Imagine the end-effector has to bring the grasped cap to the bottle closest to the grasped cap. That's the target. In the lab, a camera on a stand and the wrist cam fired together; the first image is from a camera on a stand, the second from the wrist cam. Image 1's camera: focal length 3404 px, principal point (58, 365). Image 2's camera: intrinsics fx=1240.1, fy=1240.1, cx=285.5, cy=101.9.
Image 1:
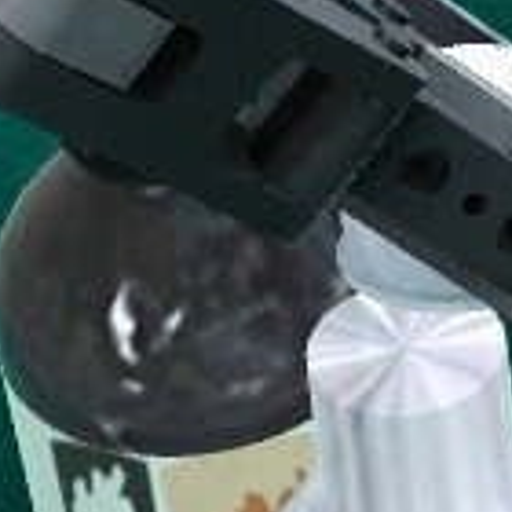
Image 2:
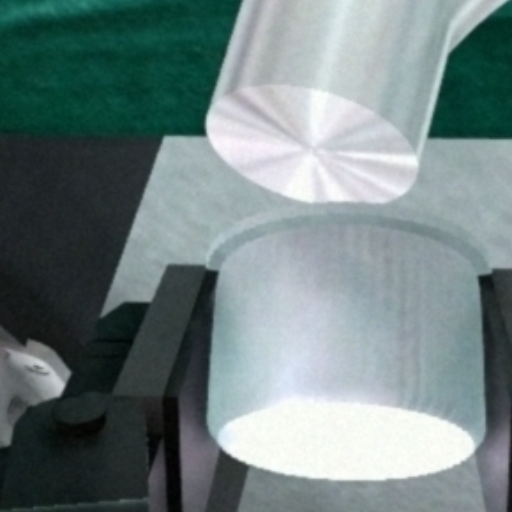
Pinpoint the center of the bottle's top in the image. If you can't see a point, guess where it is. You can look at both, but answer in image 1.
(405, 346)
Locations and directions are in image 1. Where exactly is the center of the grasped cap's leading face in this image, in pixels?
(470, 246)
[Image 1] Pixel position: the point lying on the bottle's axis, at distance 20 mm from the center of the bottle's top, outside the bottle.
(393, 229)
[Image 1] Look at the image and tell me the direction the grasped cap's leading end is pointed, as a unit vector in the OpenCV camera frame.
[0.16, 0.86, 0.49]
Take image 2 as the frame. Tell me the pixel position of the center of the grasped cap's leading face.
(348, 266)
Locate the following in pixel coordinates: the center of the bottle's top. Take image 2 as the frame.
(310, 151)
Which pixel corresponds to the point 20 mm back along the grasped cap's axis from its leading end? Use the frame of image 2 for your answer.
(345, 427)
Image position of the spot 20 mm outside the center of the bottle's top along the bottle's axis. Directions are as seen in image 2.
(268, 302)
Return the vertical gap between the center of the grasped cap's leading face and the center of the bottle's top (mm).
8.4 mm
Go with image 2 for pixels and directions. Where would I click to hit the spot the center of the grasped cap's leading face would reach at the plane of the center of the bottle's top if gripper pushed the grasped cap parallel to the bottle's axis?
(362, 207)
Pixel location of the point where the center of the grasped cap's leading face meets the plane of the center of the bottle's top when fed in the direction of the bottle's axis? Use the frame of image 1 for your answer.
(474, 295)
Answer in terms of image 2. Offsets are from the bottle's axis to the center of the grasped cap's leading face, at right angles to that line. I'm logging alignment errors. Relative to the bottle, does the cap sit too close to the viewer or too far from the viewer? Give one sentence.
It sits too far from the viewer.
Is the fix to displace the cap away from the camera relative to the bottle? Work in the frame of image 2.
No
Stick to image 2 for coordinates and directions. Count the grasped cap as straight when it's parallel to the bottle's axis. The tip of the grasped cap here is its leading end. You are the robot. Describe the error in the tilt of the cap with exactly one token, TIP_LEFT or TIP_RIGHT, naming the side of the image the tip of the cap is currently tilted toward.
TIP_LEFT
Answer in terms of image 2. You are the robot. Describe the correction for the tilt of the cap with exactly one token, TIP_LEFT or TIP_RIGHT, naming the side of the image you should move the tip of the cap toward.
TIP_RIGHT
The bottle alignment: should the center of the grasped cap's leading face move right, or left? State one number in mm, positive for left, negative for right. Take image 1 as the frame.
+9.6
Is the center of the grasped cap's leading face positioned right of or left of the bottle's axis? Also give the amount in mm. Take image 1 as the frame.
Right, 9.6 mm
